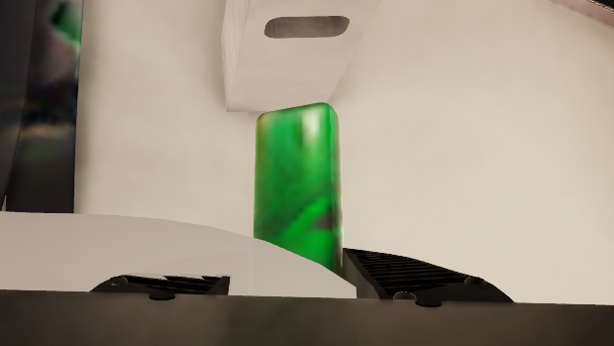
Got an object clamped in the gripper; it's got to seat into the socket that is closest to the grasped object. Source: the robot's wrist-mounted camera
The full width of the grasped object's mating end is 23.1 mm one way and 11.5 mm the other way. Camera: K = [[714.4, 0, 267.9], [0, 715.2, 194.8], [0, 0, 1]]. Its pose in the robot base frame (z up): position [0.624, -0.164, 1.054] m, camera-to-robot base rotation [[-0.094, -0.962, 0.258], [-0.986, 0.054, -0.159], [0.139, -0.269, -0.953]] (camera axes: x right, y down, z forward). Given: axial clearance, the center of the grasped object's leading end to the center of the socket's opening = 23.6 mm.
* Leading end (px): [297, 111]
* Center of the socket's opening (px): [306, 27]
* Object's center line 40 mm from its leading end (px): [295, 248]
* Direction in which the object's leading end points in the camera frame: [0.03, -0.92, 0.38]
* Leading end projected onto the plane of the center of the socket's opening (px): [288, 34]
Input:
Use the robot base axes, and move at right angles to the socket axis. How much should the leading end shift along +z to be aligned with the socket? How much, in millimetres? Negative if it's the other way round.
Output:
4.1
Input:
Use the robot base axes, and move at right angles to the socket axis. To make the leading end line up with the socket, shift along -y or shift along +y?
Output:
-y
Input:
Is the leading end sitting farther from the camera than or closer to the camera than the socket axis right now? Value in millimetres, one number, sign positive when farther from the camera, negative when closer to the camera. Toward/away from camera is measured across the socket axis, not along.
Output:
3.0
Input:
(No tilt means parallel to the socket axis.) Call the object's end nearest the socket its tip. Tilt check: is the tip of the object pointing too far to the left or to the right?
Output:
right
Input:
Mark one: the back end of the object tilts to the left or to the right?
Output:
left
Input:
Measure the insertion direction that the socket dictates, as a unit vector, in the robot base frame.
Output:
[1.00, 0.00, 0.00]
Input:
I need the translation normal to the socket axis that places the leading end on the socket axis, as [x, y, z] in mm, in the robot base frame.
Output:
[0.0, -4.5, 4.1]
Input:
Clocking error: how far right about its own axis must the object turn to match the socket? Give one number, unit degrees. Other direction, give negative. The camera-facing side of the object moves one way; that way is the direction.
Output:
30.5
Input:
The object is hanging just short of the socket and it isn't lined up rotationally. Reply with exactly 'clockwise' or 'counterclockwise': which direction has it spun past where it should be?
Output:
counterclockwise
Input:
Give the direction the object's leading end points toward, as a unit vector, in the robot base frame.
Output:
[0.98, -0.14, -0.11]
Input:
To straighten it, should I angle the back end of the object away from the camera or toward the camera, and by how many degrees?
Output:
Away from the camera, 8.2 degrees
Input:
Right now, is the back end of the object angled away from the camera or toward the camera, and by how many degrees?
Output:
Toward the camera, 8.2 degrees
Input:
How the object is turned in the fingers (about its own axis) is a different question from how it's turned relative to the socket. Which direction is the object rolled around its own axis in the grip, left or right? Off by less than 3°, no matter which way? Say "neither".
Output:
Left
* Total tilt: 10.2°
